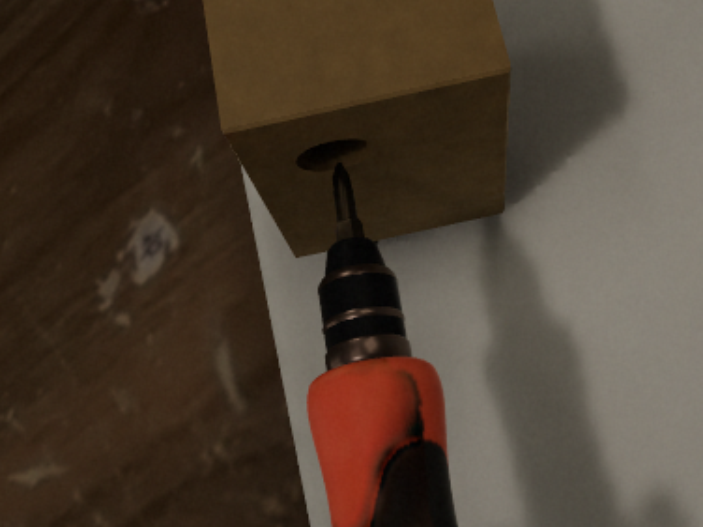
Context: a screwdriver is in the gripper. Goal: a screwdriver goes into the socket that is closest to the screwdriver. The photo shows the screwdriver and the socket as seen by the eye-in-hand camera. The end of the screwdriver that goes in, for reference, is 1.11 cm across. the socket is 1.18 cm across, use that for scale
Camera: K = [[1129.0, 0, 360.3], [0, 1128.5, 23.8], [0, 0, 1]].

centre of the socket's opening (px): [335, 155]
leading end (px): [338, 163]
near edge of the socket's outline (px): [332, 141]
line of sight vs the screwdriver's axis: 65 degrees
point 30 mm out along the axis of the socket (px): [374, 360]
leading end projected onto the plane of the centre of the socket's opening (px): [337, 154]
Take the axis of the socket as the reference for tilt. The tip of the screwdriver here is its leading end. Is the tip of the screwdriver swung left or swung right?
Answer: It's swung right.
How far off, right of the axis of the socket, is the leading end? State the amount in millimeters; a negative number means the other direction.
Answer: 0.3
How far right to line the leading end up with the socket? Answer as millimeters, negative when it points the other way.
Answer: -0.3
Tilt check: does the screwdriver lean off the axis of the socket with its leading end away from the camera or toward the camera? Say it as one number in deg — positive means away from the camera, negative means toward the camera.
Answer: 5
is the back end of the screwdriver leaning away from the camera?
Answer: no
